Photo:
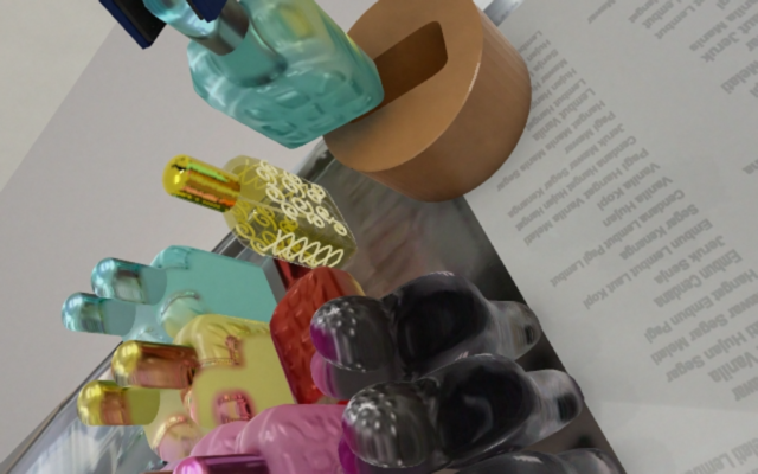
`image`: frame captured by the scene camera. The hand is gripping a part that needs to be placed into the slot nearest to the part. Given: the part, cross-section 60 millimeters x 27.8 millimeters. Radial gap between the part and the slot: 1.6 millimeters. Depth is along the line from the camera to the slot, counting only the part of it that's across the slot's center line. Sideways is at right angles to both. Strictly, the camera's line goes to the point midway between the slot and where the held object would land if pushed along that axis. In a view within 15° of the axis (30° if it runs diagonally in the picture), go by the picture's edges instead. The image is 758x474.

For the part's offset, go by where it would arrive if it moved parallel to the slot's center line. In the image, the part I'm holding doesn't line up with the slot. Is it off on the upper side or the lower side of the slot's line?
lower

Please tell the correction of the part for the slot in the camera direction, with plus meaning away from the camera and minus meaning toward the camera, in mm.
-15 mm

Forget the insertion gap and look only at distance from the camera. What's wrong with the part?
Too far from the camera.

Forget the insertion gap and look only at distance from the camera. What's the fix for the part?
Move it toward the camera.

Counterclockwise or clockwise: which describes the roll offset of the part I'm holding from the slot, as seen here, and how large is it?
Counterclockwise, 4°.

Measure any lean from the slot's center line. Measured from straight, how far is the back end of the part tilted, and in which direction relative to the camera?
13°, toward the camera
